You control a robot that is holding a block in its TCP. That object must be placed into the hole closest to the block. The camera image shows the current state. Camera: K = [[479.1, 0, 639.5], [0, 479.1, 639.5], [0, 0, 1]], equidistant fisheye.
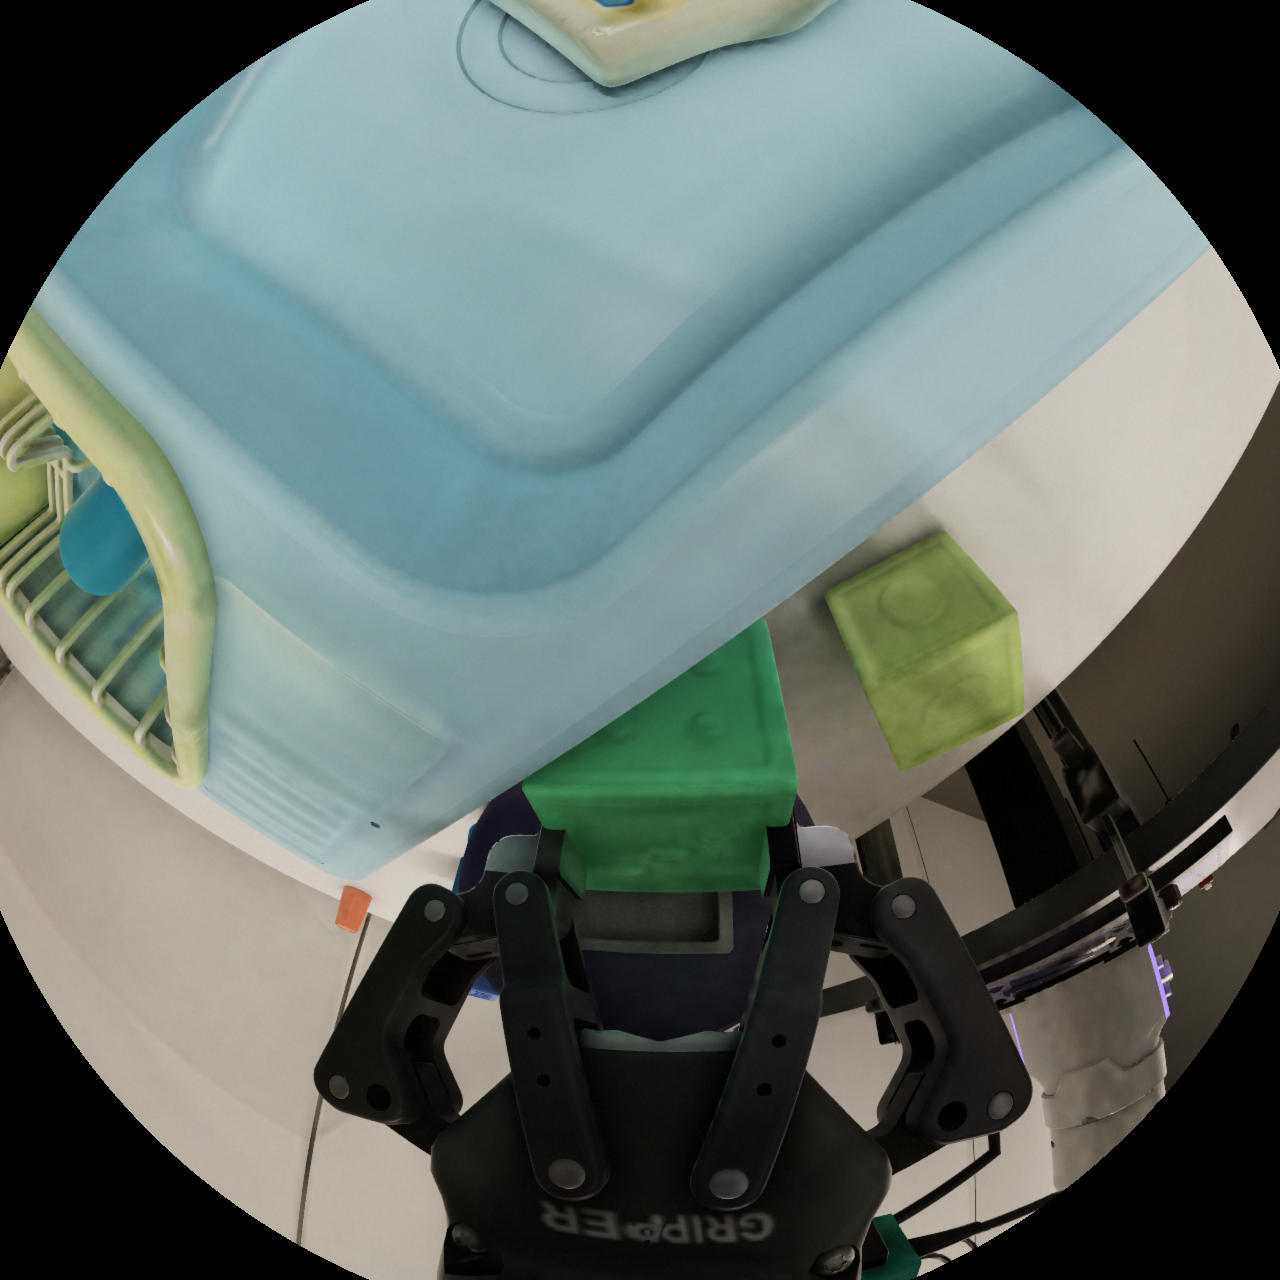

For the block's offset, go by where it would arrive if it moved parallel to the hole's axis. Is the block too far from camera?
Yes

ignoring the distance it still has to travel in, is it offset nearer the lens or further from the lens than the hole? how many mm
further from the lens, 4 mm

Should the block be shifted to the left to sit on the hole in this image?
Yes

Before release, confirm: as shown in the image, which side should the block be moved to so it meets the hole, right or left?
Left
